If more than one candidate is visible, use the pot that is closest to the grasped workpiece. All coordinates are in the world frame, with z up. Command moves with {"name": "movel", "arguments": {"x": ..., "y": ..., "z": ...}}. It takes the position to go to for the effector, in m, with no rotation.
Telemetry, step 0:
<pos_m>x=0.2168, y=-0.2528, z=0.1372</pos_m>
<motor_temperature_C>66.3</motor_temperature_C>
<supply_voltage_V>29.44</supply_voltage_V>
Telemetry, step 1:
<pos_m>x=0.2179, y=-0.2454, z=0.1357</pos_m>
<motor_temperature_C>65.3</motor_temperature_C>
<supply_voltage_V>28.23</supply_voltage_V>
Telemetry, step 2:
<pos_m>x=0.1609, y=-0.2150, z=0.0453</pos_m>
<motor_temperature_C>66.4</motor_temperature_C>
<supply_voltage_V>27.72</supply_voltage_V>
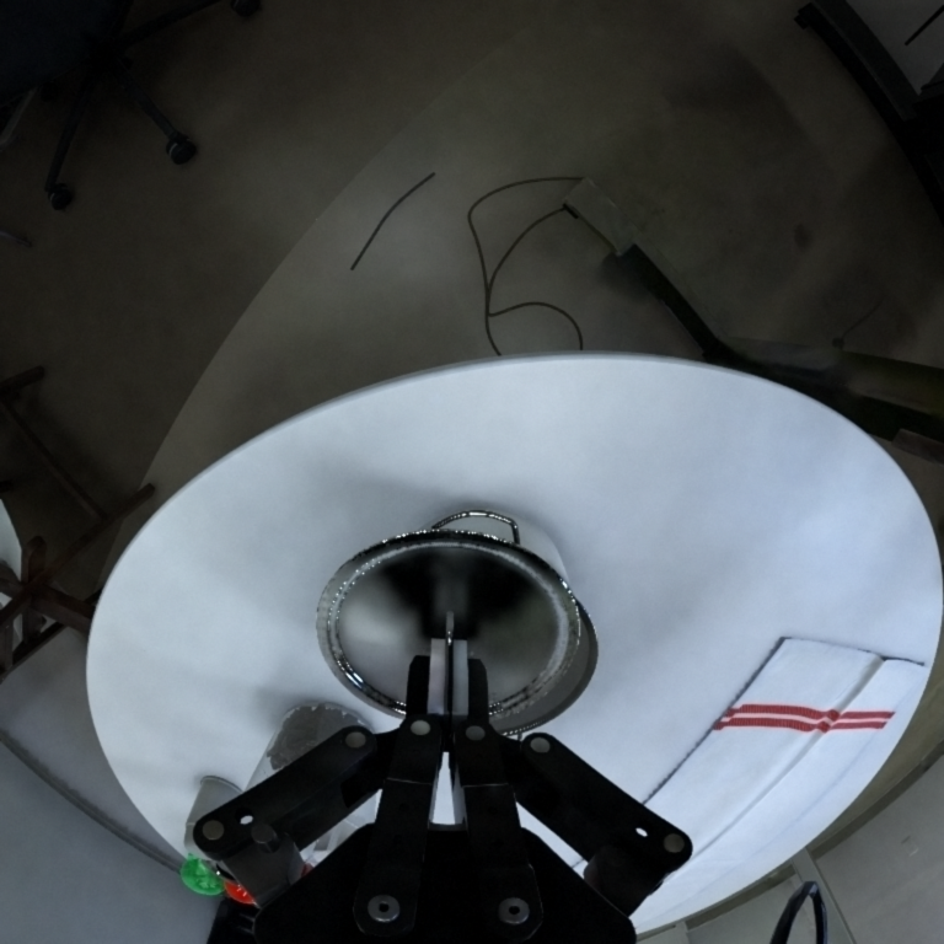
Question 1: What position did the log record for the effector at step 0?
x=0.2168, y=-0.2528, z=0.1372

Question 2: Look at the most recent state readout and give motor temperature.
66.4 C
